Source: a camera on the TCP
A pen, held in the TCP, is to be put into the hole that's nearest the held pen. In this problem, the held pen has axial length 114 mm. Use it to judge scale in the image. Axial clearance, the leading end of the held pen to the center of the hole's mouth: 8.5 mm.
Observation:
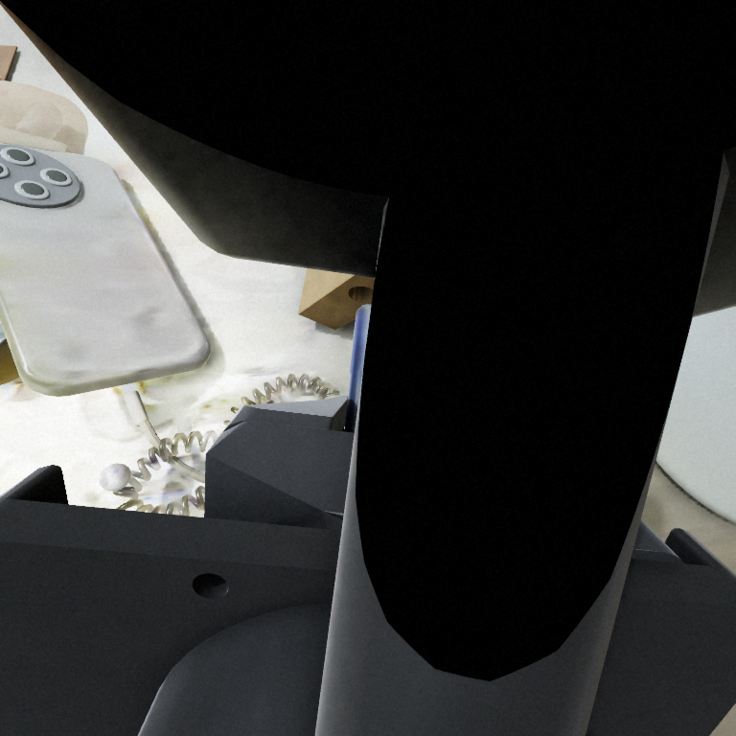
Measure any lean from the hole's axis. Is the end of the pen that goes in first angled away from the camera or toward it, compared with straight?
away
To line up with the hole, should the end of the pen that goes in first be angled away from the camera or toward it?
toward
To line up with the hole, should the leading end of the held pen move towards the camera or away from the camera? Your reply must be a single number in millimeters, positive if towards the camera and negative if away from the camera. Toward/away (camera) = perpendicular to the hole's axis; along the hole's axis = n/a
-1.4
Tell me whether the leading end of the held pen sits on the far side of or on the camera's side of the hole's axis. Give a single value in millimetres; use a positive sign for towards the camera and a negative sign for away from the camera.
1.4
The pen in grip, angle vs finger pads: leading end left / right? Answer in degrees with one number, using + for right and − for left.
0
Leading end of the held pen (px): [370, 310]
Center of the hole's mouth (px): [363, 295]
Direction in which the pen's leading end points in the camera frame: [0.08, -0.89, 0.45]
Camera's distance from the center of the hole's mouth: 17.5 cm
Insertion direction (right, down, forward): [0.11, -0.93, 0.34]
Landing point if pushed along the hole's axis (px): [372, 294]
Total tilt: 7 deg
